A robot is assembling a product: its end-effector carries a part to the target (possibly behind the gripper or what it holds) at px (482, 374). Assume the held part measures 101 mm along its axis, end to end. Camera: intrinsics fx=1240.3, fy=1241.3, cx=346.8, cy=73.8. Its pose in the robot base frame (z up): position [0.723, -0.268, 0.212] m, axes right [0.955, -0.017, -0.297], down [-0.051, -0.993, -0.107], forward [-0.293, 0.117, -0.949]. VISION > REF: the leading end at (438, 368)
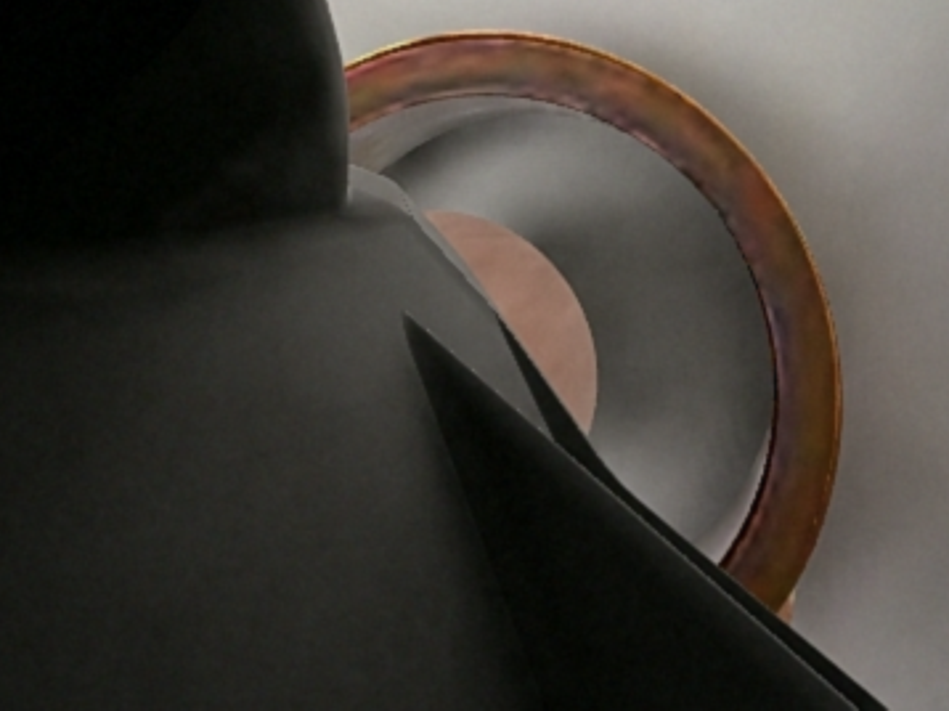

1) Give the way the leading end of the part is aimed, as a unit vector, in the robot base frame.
[-0.01, 0.02, -1.00]
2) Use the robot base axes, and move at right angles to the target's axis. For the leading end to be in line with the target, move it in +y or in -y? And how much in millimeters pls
-y, 1.1 mm
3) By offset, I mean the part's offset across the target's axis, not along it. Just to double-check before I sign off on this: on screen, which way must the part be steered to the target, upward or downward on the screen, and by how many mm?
Downward, 1.0 mm
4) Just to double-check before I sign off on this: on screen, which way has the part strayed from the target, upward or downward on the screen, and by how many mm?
Upward, 1.0 mm
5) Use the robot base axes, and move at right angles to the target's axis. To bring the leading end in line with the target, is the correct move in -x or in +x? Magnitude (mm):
+x, 5.5 mm
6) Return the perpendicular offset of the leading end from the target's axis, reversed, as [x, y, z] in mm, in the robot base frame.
[5.5, -1.1, 0.0]
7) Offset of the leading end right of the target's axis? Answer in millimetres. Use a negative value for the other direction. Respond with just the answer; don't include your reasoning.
-5.5
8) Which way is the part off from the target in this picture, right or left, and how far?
Left, 5.5 mm
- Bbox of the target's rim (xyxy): [224, 97, 777, 667]
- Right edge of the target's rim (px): (781, 386)
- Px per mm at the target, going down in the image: 7.4
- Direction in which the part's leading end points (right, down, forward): [0.29, 0.09, 0.95]
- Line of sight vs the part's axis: 15°
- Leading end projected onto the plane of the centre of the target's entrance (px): (443, 366)
